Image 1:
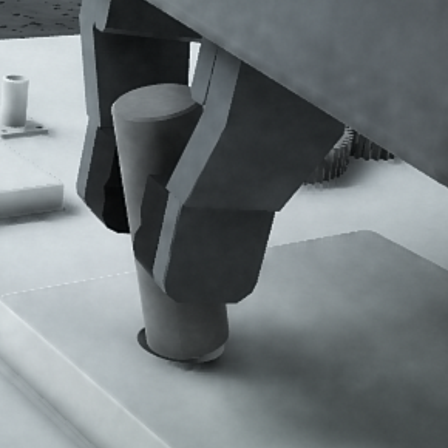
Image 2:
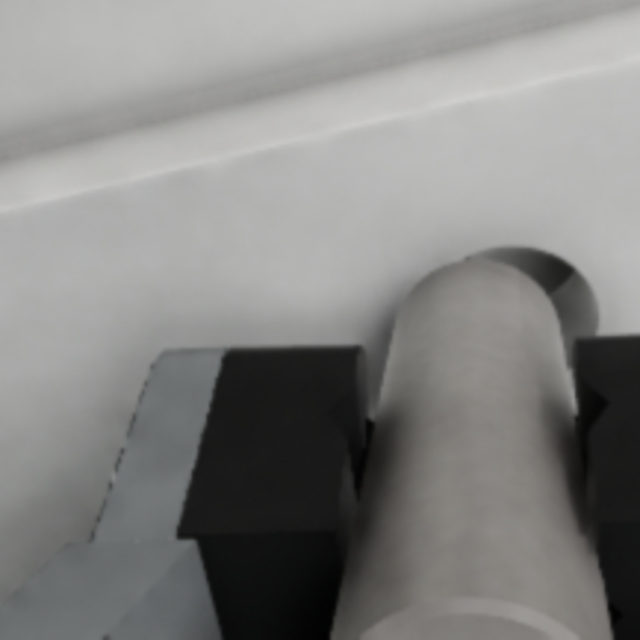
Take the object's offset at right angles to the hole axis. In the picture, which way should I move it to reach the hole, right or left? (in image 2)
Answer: right
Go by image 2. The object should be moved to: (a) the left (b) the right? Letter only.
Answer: b
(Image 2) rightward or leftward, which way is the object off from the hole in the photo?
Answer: leftward
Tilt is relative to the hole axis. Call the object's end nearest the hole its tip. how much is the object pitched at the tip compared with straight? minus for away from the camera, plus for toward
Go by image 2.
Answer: -14.6°
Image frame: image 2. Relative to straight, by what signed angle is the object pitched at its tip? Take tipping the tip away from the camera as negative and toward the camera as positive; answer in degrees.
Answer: -14.6°
